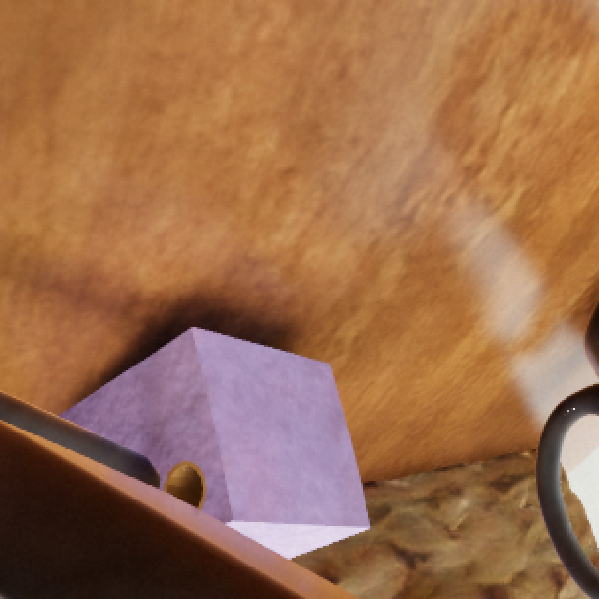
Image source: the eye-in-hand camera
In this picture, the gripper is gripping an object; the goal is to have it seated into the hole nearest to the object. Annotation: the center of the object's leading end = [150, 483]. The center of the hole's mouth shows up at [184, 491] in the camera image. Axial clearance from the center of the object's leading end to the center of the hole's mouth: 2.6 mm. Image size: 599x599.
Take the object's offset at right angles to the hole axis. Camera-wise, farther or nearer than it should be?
Farther
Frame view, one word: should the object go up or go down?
down
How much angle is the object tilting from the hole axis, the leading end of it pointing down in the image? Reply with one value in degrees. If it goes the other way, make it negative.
12
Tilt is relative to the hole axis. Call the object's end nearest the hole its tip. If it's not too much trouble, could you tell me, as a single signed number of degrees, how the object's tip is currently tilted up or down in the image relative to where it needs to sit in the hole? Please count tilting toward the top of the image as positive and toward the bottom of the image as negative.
-12°
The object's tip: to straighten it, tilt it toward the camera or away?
Toward, by 3°.
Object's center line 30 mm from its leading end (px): [36, 434]
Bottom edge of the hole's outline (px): [181, 517]
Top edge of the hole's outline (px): [186, 465]
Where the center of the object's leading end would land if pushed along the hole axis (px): [159, 483]
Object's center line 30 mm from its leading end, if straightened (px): [23, 470]
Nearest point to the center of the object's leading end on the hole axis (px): [174, 490]
